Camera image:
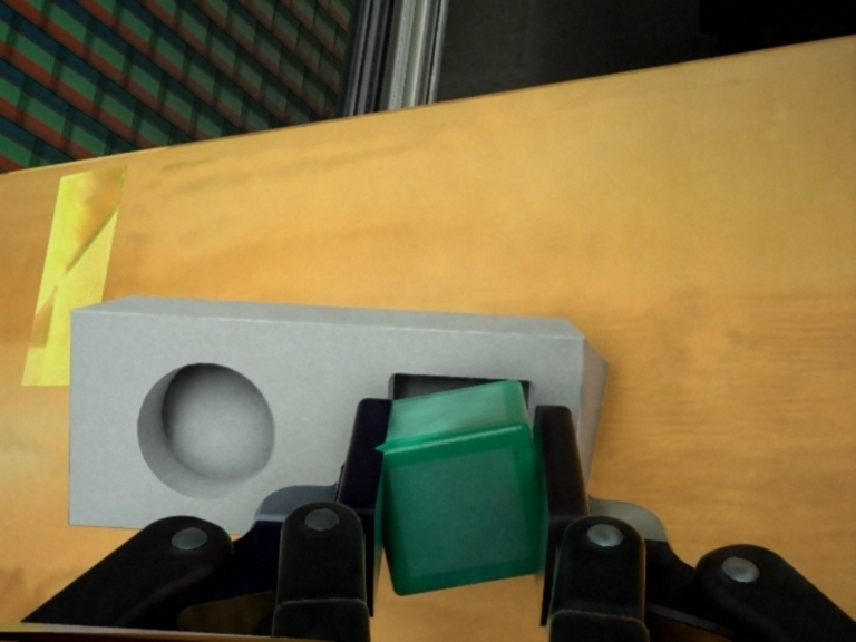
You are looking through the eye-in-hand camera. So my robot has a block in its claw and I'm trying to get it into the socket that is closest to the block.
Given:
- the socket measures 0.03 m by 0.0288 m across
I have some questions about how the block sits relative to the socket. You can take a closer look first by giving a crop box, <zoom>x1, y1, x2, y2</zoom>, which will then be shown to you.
<zoom>350, 330, 600, 580</zoom>
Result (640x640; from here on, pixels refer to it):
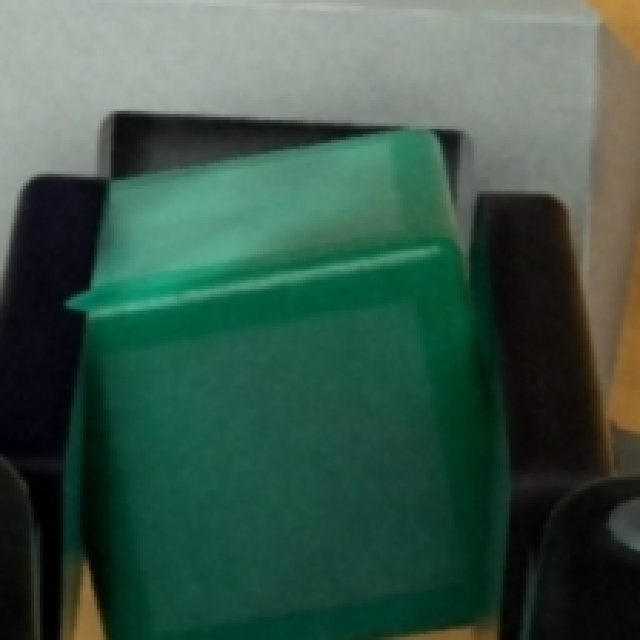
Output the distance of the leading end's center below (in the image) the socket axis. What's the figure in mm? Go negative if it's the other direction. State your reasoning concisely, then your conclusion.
Leading end at [283, 321], socket at [277, 297]
Gap along the axis ≈ 8.4 mm
Pushed straight in, it lands at [284, 297]
Its miss has a component of 0.8 px toward the top of the picture
Scale that way ≈ 12.24 px/mm
Offset = 0.8 / 12.24 = 0.1 mm
Answer: -0.1
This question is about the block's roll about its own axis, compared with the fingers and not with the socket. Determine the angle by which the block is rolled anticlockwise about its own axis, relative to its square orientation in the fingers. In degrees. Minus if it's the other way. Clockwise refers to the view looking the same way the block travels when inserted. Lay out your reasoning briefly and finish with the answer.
Across its leading end, its midline runs from [102, 353] to [466, 289]
Square in the fingers, that would run from [99, 310] to [469, 332]
So it's rolled about 14° anticlockwise
Answer: 14
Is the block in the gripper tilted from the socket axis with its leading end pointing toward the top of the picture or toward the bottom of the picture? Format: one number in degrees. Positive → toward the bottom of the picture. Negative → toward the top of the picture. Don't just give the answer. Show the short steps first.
Leading end at [283, 321]
20 mm back along its center line: [283, 417]
If it were straight, that would be at [281, 388]
The difference has a component of 29.8 px toward the bottom of the picture
At about 14.08 px/mm, that's 29.8 / 14.08 = 2.1 mm
Its rear end leans asin(2.1 / 20) = 6° that way, so its leading end points toward the top of the picture
Answer: -6
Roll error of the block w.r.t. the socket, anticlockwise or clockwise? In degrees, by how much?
anticlockwise, 14°
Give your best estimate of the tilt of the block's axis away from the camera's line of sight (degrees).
19°
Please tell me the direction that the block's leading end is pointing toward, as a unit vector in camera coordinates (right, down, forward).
[0.03, -0.21, 0.98]
